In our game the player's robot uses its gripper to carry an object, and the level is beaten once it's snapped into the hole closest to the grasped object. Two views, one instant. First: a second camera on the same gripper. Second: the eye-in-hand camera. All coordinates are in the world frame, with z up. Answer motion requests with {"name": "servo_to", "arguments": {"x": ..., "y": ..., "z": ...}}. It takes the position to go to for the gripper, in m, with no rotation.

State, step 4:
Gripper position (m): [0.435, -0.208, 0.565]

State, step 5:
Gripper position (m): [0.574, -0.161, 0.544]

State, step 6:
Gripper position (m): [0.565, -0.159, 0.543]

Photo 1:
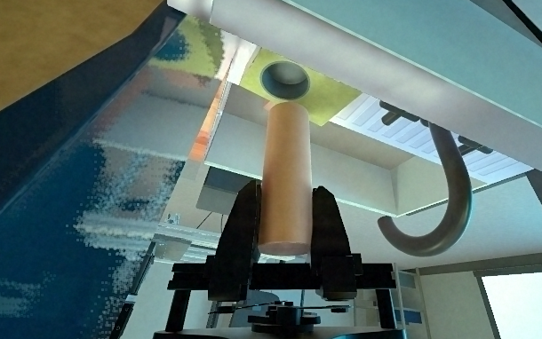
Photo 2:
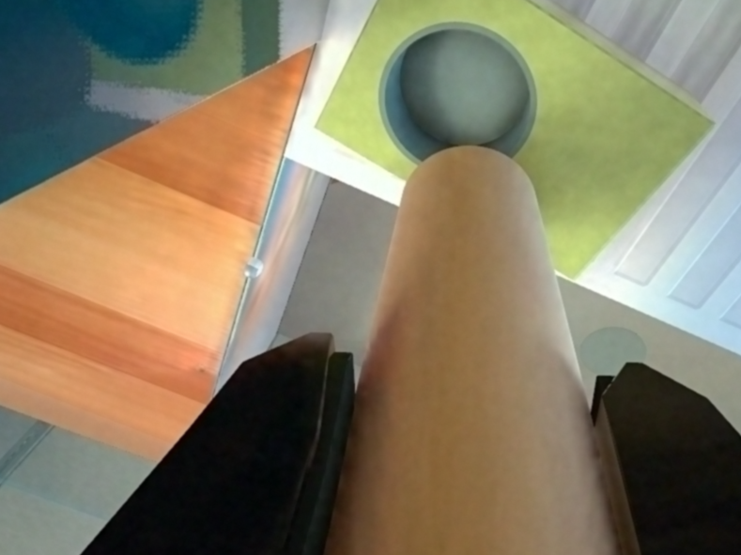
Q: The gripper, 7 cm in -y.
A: {"name": "servo_to", "arguments": {"x": 0.565, "y": -0.229, "z": 0.543}}
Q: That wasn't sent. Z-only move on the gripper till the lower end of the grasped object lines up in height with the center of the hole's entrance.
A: {"name": "servo_to", "arguments": {"x": 0.565, "y": -0.159, "z": 0.528}}
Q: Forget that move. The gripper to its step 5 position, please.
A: {"name": "servo_to", "arguments": {"x": 0.574, "y": -0.161, "z": 0.544}}
